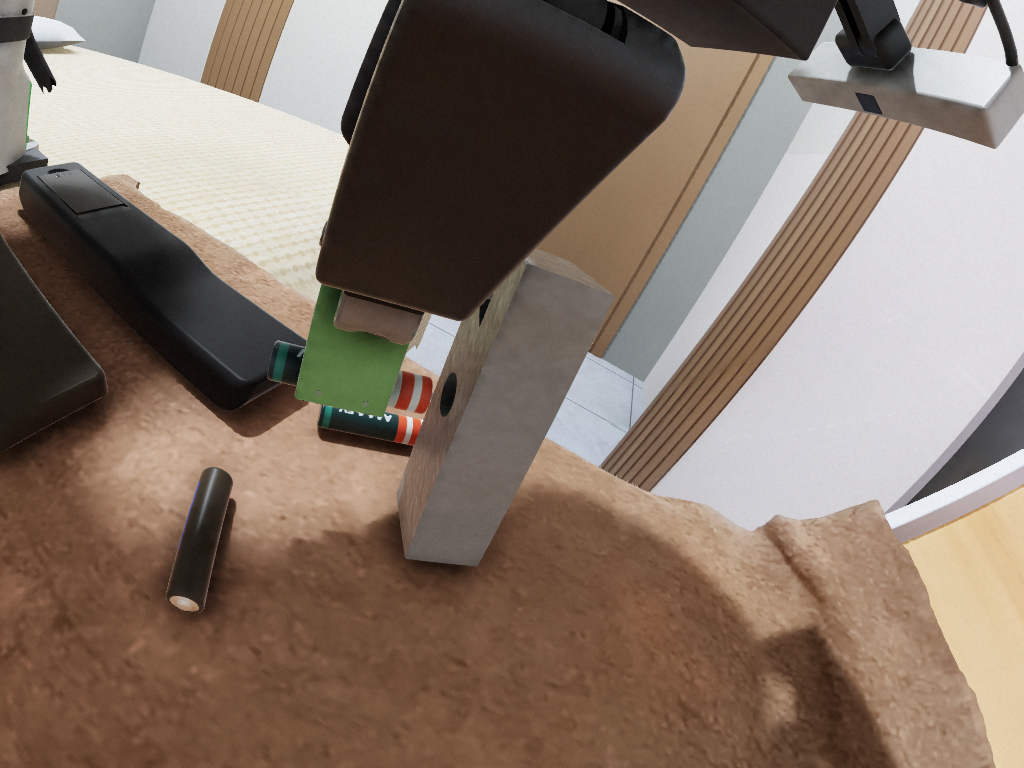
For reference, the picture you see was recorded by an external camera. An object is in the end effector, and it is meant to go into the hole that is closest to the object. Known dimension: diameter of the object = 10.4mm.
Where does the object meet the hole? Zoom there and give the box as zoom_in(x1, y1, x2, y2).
zoom_in(350, 350, 460, 460)
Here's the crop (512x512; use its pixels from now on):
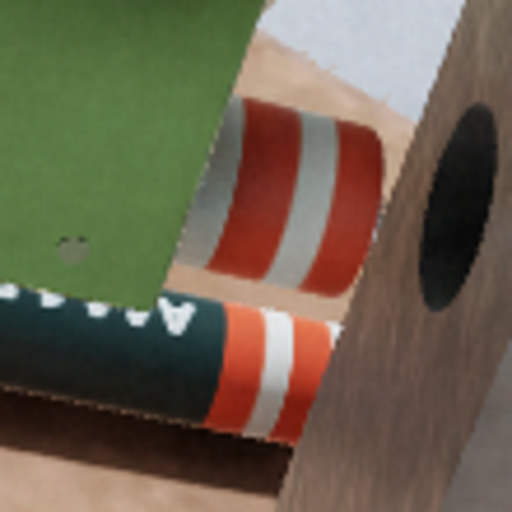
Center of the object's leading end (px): (375, 217)
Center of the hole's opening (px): (457, 207)
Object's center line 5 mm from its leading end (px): (295, 199)
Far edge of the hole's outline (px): (427, 200)
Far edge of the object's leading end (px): (355, 212)
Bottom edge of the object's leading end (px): (356, 302)
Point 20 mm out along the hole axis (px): (131, 129)
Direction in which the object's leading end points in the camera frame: [0.89, 0.22, 0.40]
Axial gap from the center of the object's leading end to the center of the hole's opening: 4.4 mm
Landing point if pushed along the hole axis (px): (445, 234)
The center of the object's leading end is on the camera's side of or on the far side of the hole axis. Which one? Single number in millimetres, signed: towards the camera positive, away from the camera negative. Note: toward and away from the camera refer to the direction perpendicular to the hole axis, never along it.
-0.9
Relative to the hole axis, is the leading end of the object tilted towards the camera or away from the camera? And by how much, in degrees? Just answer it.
0°
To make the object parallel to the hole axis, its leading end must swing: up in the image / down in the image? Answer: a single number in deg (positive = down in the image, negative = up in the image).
0
